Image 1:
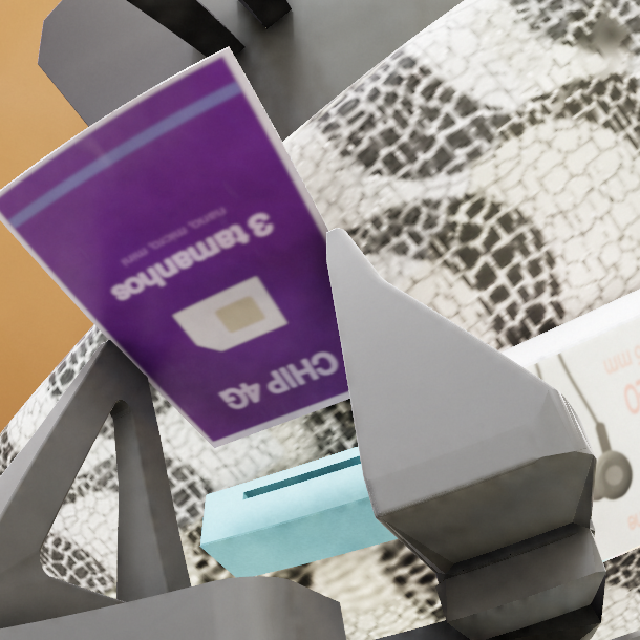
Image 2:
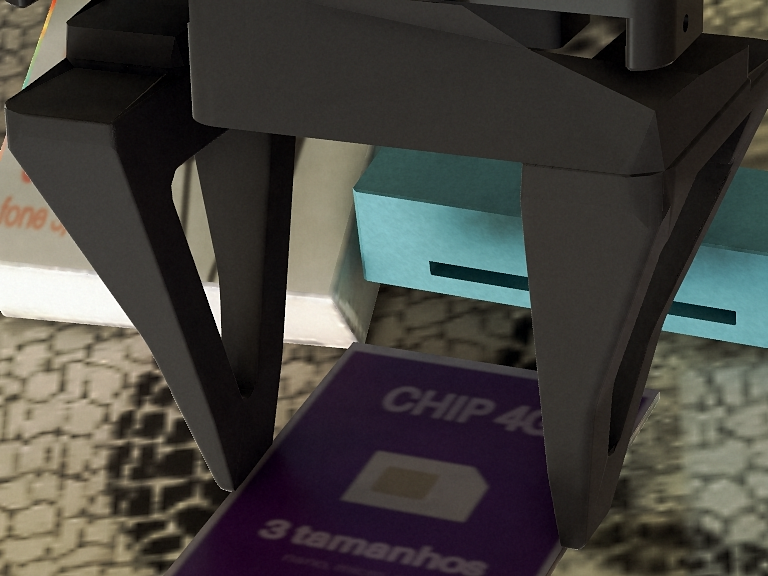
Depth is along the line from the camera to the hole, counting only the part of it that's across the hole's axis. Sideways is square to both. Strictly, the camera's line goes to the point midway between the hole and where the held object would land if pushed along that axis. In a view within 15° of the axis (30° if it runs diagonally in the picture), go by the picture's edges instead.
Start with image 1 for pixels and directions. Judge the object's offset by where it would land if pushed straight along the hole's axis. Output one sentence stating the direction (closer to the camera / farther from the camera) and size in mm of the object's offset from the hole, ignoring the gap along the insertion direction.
The object is 2.6 mm closer to the camera.
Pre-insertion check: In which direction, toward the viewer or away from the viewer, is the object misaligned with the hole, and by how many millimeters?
Toward the viewer, 2.6 mm
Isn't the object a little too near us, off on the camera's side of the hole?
Yes
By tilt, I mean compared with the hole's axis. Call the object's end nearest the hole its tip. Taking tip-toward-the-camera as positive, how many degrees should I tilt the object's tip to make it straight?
6 degrees
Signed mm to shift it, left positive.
4.1 mm
